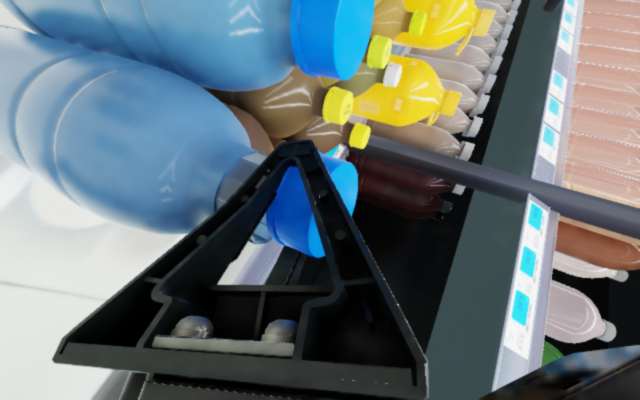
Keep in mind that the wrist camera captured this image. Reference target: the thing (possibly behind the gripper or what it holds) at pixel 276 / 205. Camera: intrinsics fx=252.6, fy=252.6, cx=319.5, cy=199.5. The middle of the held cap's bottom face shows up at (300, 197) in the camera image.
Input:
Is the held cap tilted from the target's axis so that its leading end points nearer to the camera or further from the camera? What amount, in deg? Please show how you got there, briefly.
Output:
If it were straight, the held cap would be seen about 67° from end-on
It's seen about 59° from end-on
Its back end leans 67 - 59 = 8° nearer to the camera, so its leading end points further from the camera
So: 8° further

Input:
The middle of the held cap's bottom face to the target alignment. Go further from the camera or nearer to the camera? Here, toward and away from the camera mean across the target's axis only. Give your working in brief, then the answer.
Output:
Leading end at (300, 197), target at (276, 205)
Gap along the axis ≈ 5.6 mm
Pushed straight on, it lands at (289, 193)
Its miss has a component of 7.2 px further from the camera
Scale that way ≈ 1.04 px/mm
Offset = 7.2 / 1.04 = 6.9 mm
So: nearer

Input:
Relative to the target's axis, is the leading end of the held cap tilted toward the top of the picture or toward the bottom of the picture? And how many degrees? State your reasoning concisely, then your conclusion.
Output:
Leading end at (300, 197)
10 mm back along its center line: (319, 204)
If it were straight, that would be at (319, 205)
The difference has a component of 0.7 px toward the top of the picture
At about 2.34 px/mm, that's 0.7 / 2.34 = 0.3 mm
Its back end leans asin(0.3 / 10) = 2° that way, so its leading end points toward the bottom of the picture
So: 2° down
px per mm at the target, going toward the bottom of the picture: 2.4
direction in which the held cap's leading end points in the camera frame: [-0.84, -0.30, 0.44]
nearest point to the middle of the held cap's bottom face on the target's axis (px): (287, 210)
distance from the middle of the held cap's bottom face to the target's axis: 9.8 mm
